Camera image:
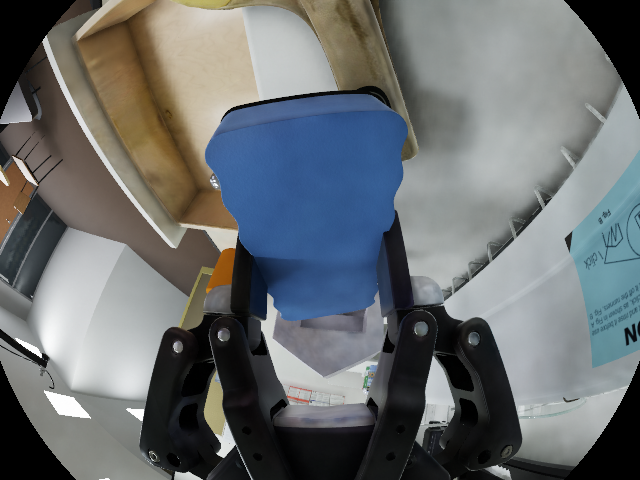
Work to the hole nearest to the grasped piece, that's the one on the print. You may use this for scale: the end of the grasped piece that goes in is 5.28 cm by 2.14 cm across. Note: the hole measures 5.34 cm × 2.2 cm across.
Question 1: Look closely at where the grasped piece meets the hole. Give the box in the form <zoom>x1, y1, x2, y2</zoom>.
<zoom>150, 100, 470, 420</zoom>
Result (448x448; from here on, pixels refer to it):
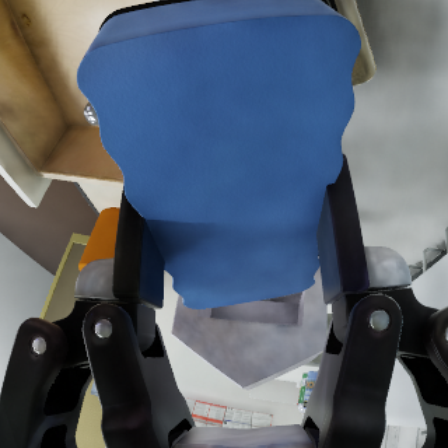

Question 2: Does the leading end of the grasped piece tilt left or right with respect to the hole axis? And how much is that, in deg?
1.1 deg left

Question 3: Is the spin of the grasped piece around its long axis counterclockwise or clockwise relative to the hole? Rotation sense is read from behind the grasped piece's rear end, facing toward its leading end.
counterclockwise

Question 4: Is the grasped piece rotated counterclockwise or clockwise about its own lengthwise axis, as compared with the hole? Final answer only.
counterclockwise

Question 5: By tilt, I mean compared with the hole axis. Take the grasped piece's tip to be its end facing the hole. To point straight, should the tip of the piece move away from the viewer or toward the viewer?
away

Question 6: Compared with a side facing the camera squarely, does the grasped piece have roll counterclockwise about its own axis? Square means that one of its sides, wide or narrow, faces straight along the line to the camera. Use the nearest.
yes

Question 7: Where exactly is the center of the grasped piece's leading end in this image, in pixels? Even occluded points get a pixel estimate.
(247, 279)

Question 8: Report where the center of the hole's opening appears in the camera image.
(251, 301)

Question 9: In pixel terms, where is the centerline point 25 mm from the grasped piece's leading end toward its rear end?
(243, 247)

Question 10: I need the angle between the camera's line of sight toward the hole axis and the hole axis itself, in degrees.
16.6

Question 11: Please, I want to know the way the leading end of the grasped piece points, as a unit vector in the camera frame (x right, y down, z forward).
[0.08, 0.66, 0.75]

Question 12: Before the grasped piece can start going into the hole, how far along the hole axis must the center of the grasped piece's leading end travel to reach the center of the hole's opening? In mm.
Unclear at this size: about 28 to 46 mm. A closer look would settle it.

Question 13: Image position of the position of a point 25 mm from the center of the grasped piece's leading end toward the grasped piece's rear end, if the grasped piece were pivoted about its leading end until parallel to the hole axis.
(243, 254)

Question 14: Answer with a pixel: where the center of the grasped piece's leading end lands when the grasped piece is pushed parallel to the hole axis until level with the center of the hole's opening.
(251, 301)
